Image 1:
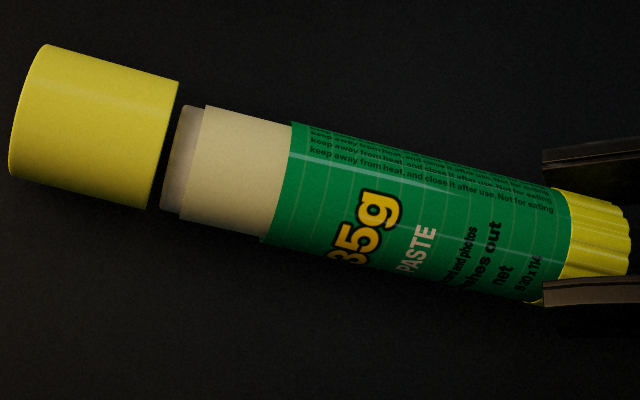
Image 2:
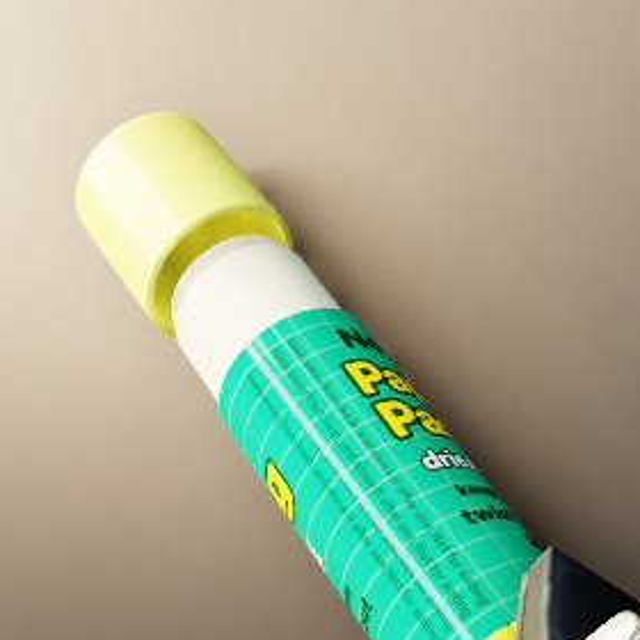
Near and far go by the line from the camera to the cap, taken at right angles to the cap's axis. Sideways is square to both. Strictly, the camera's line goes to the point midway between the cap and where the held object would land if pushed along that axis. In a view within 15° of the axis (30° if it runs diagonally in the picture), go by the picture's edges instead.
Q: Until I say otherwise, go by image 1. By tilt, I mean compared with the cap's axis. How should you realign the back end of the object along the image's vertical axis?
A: Tilt it down
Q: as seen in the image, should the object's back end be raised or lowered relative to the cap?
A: it should be lowered.
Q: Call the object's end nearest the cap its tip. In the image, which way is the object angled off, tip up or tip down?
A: Tip down
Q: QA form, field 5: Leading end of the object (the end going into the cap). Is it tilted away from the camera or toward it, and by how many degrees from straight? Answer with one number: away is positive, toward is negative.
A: 2.7°
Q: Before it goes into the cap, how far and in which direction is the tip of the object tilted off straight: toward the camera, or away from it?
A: 2.7° away from the camera
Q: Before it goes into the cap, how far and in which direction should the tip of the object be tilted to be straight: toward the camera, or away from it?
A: 2.7° toward the camera
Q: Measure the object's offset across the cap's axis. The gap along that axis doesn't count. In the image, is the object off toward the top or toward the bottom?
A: Bottom
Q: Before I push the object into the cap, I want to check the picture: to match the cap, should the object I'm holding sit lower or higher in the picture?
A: higher
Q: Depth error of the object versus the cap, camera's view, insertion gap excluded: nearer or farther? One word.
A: farther
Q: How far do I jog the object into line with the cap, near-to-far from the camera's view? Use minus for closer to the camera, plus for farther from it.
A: -0.7 mm
